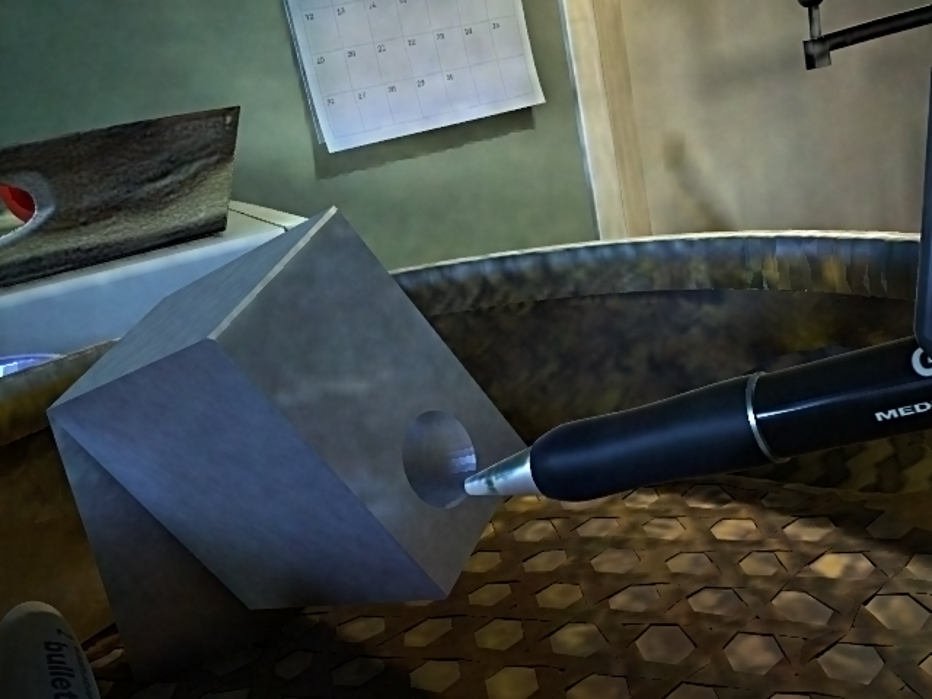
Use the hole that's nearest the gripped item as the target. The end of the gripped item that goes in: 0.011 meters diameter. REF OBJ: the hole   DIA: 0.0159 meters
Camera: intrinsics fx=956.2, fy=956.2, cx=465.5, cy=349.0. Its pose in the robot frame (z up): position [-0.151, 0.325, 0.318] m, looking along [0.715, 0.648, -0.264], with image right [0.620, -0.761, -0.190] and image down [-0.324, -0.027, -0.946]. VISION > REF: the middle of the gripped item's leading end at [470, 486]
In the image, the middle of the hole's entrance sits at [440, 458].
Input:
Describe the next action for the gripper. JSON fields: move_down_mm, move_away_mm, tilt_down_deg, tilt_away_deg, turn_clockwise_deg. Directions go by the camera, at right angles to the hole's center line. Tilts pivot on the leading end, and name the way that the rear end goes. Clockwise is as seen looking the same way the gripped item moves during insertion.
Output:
{"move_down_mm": -5.0, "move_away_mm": 4.2, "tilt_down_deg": 2, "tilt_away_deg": -6, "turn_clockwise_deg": 0}
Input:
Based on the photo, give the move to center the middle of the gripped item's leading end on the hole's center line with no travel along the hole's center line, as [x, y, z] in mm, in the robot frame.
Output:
[5.5, 0.9, 3.4]
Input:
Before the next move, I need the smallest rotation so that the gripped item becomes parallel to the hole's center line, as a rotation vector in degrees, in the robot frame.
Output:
[1, -2, -6]
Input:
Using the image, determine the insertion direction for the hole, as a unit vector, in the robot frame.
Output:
[0.00, 0.97, -0.26]
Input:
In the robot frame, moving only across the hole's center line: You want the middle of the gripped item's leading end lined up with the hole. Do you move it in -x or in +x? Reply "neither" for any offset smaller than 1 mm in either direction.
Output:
+x
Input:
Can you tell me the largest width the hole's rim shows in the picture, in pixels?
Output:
99 px
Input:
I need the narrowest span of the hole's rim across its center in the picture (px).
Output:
72 px
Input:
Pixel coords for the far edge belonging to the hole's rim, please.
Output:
[474, 453]
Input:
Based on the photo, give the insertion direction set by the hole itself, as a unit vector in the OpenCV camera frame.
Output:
[-0.69, 0.22, 0.69]
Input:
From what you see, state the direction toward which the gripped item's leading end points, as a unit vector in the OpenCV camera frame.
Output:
[-0.75, 0.26, 0.61]
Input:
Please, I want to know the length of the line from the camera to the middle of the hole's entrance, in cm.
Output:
15.5 cm
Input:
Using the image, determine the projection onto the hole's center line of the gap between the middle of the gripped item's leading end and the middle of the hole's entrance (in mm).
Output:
9.9 mm
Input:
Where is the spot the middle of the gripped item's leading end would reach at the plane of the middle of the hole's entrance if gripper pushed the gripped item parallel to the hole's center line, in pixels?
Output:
[426, 493]
